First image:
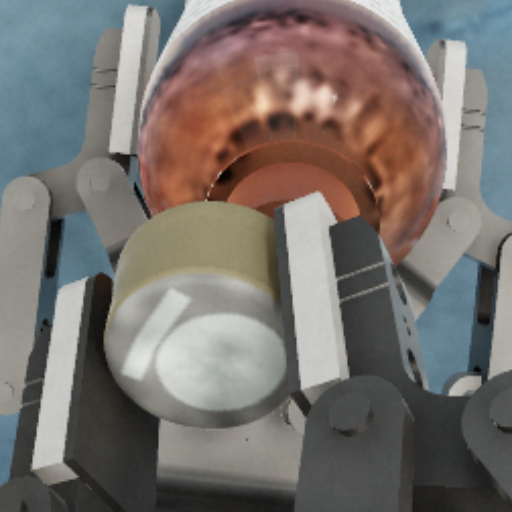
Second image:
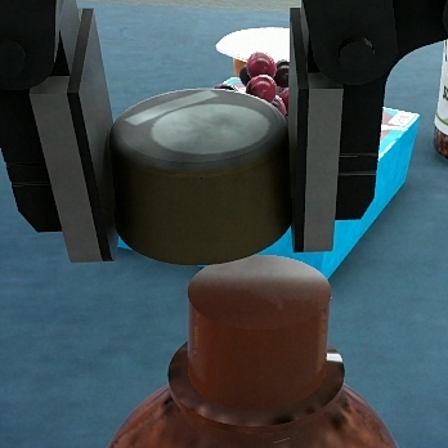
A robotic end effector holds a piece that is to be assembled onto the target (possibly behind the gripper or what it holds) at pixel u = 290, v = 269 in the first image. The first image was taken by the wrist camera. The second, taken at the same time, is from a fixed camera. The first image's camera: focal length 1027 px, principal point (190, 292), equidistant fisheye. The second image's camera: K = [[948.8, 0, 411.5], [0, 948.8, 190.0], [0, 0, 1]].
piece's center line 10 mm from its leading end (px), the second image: (202, 165)
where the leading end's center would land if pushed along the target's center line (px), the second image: (206, 269)
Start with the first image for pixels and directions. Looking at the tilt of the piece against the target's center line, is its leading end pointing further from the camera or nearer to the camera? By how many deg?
7 degrees nearer
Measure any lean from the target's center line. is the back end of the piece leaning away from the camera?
yes
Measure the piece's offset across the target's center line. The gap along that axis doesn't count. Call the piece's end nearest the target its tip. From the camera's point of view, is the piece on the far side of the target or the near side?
The near side
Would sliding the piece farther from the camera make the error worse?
No
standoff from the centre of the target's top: 11.1 mm
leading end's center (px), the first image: (215, 285)
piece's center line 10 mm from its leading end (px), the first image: (209, 324)
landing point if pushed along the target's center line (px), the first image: (220, 253)
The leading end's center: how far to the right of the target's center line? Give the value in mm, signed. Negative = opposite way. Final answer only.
-11.8
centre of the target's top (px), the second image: (260, 289)
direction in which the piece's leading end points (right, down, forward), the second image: [-0.05, 0.85, 0.53]
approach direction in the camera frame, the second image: [-0.09, 0.90, 0.43]
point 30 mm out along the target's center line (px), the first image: (288, 368)
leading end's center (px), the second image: (206, 214)
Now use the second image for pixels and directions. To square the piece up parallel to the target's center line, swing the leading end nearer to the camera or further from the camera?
nearer
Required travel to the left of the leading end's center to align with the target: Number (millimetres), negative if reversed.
-9.6
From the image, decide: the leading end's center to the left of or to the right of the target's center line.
left
